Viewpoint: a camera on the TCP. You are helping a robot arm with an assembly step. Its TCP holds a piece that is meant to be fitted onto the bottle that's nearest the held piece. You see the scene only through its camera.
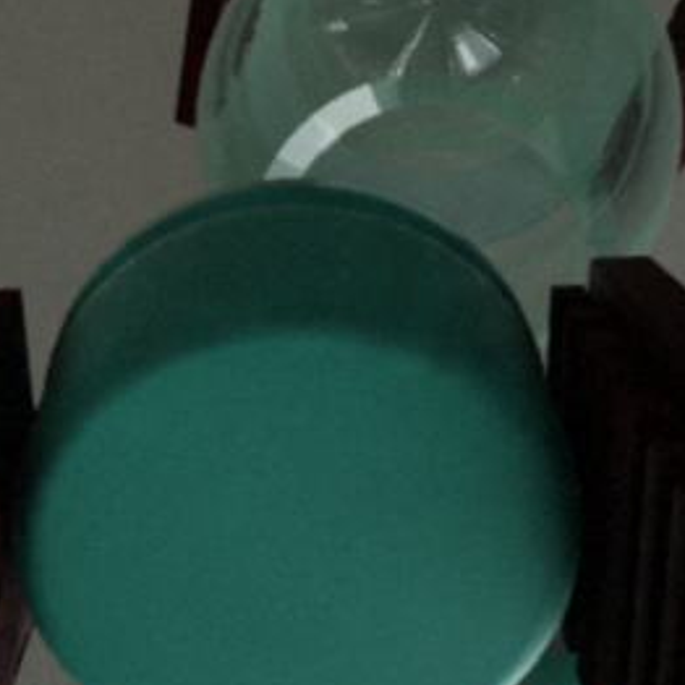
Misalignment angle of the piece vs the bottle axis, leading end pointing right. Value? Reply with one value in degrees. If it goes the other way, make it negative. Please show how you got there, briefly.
Leading end at (295, 410)
10 mm back along its center line: (297, 494)
If it were straight, that would be at (276, 483)
The difference has a component of 21.7 px right
At about 16.57 px/mm, that's 21.7 / 16.57 = 1.3 mm
Its back end leans asin(1.3 / 10) = 7° that way, so its leading end points left
Answer: -7
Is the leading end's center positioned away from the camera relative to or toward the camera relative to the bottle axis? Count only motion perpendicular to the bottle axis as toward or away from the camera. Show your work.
Leading end at (295, 410), bottle at (429, 258)
Gap along the axis ≈ 32.2 mm
Pushed straight on, it lands at (335, 257)
Its miss has a component of 12.3 px away from the camera
Scale that way ≈ 10.28 px/mm
Offset = 12.3 / 10.28 = 1.2 mm
Answer: Away
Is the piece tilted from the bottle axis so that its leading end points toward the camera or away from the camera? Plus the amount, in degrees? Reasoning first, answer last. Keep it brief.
Leading end at (295, 410)
10 mm back along its center line: (297, 494)
If it were straight, that would be at (276, 483)
The difference has a component of 8.5 px away from the camera
At about 14.47 px/mm, that's 8.5 / 14.47 = 0.6 mm
Its back end leans asin(0.6 / 10) = 3° that way, so its leading end points toward the camera
Answer: Toward, 3°
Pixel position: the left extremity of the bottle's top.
(247, 232)
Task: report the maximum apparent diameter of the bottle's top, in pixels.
369 px
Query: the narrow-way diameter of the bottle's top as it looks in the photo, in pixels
346 px
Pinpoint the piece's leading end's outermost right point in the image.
(536, 431)
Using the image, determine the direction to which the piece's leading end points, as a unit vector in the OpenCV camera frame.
[-0.01, -0.43, 0.90]
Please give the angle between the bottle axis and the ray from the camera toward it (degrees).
19°
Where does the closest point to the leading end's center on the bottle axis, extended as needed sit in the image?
(423, 413)
